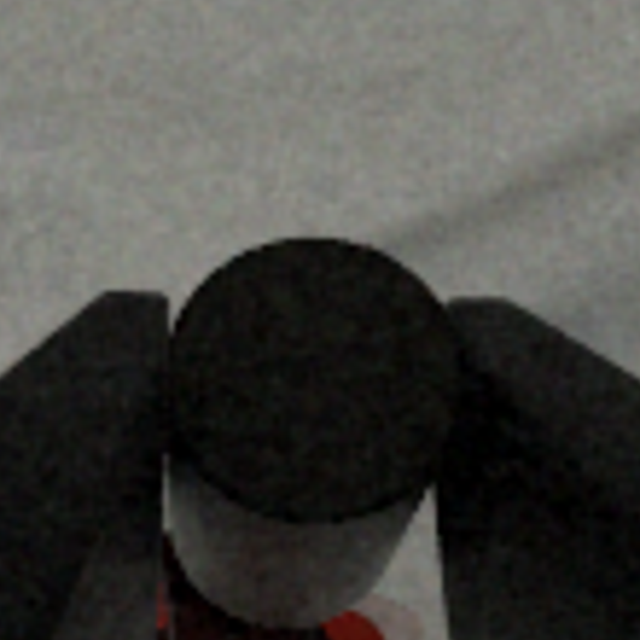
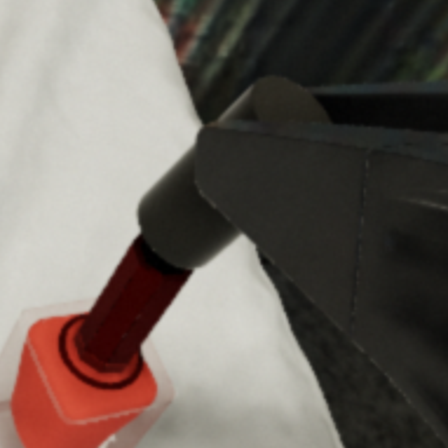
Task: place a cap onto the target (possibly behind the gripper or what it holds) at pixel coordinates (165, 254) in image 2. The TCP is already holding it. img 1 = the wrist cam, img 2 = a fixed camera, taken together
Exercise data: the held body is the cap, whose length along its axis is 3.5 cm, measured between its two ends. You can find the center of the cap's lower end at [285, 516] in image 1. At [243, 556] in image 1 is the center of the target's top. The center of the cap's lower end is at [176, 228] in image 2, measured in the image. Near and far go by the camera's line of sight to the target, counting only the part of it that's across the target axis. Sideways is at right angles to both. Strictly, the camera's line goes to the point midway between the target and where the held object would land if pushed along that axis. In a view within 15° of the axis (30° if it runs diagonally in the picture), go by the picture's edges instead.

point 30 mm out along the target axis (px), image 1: [244, 373]
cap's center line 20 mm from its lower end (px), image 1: [300, 444]
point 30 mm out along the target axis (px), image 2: [242, 140]
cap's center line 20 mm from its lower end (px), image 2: [242, 167]
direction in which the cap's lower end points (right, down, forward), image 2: [-0.56, 0.39, 0.73]
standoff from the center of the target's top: 3.6 mm
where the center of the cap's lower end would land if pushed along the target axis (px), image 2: [168, 240]
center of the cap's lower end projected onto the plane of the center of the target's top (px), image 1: [284, 535]
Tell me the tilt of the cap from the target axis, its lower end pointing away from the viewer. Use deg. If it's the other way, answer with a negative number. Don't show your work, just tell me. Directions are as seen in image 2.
1
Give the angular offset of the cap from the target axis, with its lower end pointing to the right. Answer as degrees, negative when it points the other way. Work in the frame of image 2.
-10
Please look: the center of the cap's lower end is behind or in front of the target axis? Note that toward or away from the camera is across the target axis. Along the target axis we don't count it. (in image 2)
behind
